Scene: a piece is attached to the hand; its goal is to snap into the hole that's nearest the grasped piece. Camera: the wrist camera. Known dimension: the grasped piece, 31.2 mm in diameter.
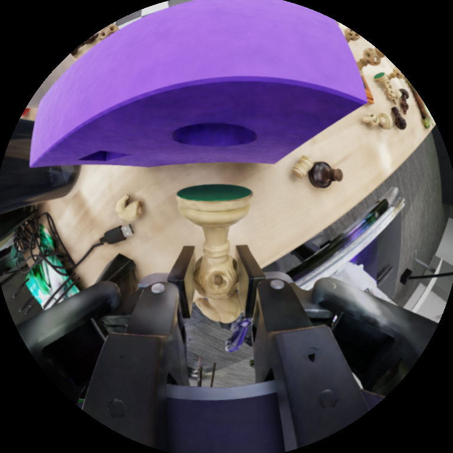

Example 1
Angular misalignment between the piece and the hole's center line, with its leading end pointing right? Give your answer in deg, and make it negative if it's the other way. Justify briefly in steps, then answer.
Leading end at (214, 189)
50 mm back along its center line: (217, 282)
If it were straight, that would be at (215, 291)
The difference has a component of 2.4 px right
At about 1.89 px/mm, that's 2.4 / 1.89 = 1.3 mm
Its tail end leans asin(1.3 / 50) = 1° that way, so its leading end points left
Answer: -1
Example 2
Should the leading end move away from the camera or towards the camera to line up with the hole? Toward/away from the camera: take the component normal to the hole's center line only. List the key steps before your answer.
Leading end at (214, 189), hole at (213, 137)
Gap along the axis ≈ 20.5 mm
Pushed straight in, it lands at (215, 140)
Its miss has a component of 3.2 px away from the camera
Scale that way ≈ 0.65 px/mm
Offset = 3.2 / 0.65 = 4.9 mm
Answer: Towards
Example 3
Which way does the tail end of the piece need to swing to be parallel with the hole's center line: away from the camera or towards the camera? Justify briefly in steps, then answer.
Leading end at (214, 189)
50 mm back along its center line: (217, 282)
If it were straight, that would be at (215, 291)
The difference has a component of 8.4 px away from the camera
At about 1.12 px/mm, that's 8.4 / 1.12 = 7.5 mm
Its tail end leans asin(7.5 / 50) = 9° that way, so its leading end points towards the camera
Answer: Towards
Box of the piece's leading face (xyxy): [175, 183, 253, 199]
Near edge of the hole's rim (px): (214, 122)
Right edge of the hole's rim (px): (256, 139)
